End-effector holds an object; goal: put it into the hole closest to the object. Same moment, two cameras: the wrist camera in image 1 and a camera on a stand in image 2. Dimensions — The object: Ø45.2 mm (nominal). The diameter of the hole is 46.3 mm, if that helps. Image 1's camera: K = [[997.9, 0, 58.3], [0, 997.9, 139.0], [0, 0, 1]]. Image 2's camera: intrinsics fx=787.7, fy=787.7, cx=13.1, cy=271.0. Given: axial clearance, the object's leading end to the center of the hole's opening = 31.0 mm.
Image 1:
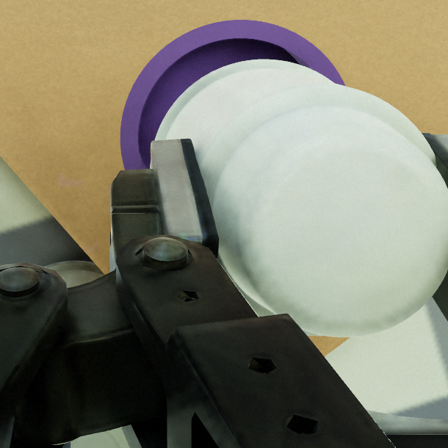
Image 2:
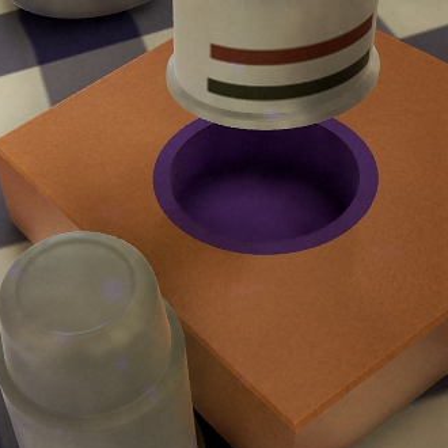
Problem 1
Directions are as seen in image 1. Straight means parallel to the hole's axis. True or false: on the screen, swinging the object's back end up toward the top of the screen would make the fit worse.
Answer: True
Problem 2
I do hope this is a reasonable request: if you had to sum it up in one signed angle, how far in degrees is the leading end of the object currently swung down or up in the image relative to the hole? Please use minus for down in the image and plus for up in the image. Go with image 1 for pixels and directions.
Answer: -6°
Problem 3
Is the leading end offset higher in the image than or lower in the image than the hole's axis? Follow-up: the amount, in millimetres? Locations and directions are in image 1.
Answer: 1 mm lower
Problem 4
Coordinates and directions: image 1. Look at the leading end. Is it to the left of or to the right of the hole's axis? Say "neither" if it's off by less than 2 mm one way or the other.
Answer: neither
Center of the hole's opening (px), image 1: (237, 137)
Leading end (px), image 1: (260, 170)
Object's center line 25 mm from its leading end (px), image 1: (284, 187)
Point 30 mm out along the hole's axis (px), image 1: (258, 166)
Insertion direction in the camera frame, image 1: [0.03, -0.20, 0.98]
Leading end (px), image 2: (268, 75)
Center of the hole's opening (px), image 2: (261, 172)
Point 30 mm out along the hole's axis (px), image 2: (267, 77)
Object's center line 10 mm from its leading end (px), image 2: (270, 34)
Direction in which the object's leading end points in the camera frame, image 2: [0.18, 0.71, 0.69]
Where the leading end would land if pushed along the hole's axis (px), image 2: (262, 174)
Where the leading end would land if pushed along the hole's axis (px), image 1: (237, 139)
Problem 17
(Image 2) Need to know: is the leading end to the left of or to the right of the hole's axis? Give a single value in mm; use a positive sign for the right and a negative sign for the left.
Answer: 0
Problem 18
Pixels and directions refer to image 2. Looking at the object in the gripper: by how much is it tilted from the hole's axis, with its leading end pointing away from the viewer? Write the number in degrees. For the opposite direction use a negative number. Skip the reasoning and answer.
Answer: -6
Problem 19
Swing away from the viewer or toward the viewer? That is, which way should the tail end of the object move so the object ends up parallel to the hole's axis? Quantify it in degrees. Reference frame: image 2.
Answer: 6° toward
